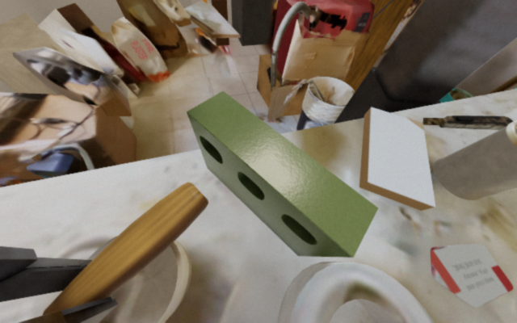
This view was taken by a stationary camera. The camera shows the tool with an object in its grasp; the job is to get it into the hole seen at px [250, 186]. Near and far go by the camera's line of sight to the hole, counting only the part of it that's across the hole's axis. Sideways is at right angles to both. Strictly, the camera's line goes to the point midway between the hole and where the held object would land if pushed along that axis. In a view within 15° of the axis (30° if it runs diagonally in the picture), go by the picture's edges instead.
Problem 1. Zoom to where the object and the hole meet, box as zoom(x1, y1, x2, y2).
zoom(40, 33, 330, 323)
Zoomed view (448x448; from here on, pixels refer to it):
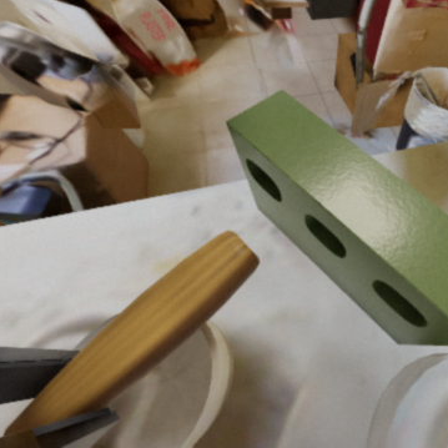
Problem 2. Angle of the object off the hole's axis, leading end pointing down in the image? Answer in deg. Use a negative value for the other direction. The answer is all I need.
-1
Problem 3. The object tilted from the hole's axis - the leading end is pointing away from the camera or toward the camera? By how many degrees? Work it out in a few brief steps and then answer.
If it were straight, the object would be seen about 86° from end-on
It's seen about 90° from end-on
Its rear end leans 90 - 86 = 4° away from the camera, so its leading end points toward the camera
So: toward, 4°
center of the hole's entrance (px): [324, 236]
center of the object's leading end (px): [246, 244]
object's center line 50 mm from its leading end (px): [157, 324]
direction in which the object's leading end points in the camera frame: [0.68, -0.65, 0.35]
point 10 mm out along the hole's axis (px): [311, 249]
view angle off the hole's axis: 73°
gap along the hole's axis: 32.7 mm
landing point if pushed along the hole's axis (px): [293, 205]
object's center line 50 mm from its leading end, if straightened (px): [152, 324]
